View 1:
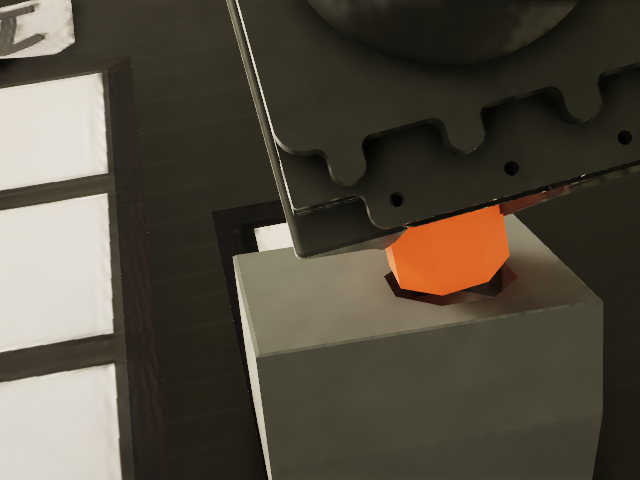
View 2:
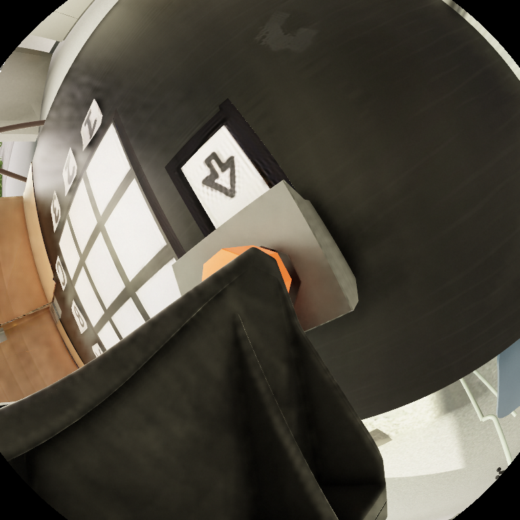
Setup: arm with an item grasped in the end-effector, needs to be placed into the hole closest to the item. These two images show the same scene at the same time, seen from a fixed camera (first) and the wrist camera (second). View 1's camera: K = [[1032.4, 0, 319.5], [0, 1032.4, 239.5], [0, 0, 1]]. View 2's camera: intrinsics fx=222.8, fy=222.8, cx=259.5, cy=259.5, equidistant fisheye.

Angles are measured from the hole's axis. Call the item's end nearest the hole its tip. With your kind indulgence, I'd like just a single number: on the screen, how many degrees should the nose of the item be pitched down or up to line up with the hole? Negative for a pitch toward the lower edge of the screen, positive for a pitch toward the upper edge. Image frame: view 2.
-9°
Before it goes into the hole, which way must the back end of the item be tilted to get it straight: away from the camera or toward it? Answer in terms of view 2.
The back end must be tilted 6° toward the camera.
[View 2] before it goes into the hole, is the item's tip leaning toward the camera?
yes
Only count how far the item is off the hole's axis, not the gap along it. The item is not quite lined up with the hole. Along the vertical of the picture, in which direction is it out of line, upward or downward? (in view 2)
Upward
